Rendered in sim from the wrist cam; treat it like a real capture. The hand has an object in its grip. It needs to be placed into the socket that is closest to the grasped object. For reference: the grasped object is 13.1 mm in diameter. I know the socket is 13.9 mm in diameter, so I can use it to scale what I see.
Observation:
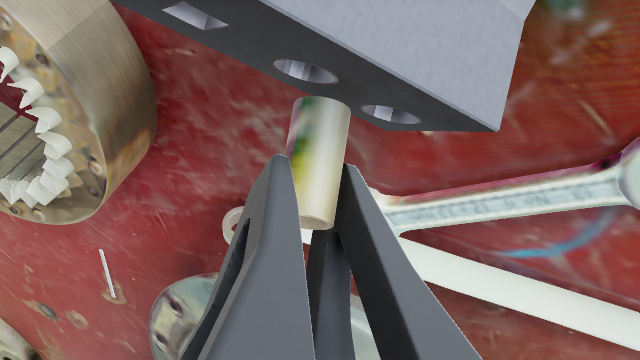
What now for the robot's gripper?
Tilt the object's back end 5 degrees left and 10 degrees away from the camera, pivoting on its leading end. Move the object 6.0 mm left and 4.6 mm toward the camera. Then guide it straight in.
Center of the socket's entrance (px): [304, 71]
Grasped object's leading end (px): [322, 108]
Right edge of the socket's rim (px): [334, 80]
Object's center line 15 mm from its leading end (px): [312, 169]
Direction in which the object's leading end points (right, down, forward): [0.15, -0.94, 0.29]
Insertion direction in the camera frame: [0.25, -0.96, 0.12]
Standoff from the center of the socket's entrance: 5.8 mm
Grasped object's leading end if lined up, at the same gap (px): [297, 96]
